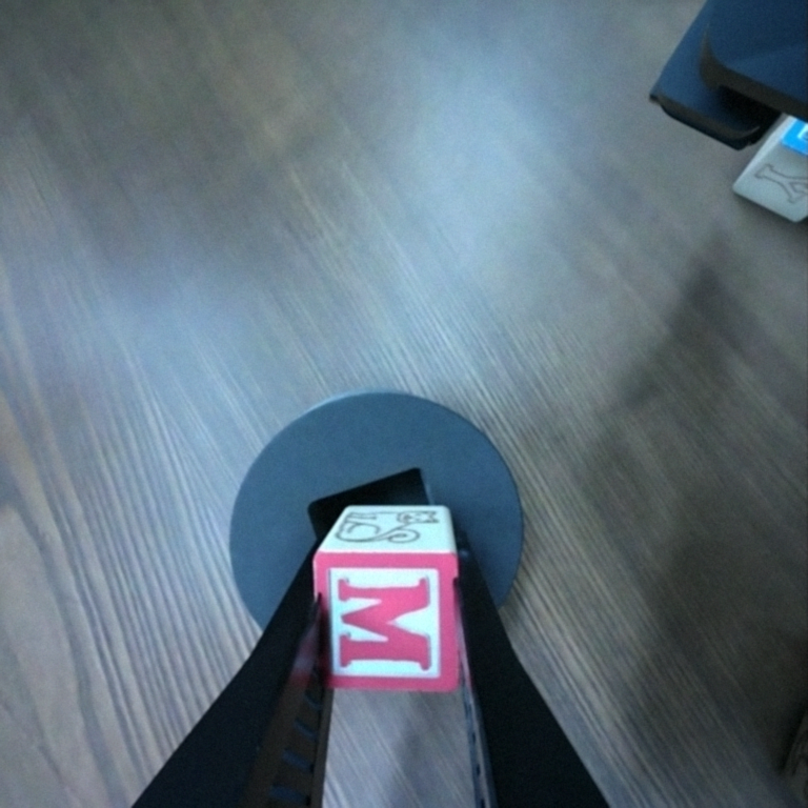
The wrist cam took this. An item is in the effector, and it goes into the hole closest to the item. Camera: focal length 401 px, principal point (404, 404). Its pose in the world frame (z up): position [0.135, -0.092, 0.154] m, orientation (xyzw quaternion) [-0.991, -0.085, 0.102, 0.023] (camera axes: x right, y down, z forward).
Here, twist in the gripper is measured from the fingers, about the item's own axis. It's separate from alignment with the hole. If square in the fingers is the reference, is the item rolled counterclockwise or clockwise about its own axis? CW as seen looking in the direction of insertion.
clockwise
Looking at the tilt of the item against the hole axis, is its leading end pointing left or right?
right
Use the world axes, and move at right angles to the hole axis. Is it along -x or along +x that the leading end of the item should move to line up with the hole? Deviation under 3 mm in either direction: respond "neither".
-x
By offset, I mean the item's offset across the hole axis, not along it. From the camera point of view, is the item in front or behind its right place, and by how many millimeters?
Behind, 4 mm
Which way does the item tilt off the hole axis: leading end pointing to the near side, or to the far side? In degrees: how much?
far side, 3.2°
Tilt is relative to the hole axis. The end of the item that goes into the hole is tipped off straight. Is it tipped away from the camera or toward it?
away
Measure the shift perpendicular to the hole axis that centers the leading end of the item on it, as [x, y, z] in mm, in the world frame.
[-4.2, 2.3, 1.7]
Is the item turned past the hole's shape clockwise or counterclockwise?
clockwise
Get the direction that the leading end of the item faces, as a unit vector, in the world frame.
[-0.15, 0.09, -0.98]
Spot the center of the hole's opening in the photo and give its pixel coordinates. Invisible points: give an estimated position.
(382, 540)
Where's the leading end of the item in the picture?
(397, 557)
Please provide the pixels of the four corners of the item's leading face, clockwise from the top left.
(343, 505), (450, 505), (451, 610), (346, 608)
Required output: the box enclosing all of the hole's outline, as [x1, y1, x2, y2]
[304, 465, 456, 615]
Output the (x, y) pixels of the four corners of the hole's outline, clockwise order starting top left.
(304, 503), (422, 465), (456, 574), (342, 615)
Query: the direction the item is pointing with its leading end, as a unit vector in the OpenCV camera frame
[0.06, -0.05, 1.00]
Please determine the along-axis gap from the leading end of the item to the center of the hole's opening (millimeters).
5 mm
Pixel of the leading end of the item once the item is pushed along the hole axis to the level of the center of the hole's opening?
(396, 550)
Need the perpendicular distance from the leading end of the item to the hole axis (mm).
5 mm
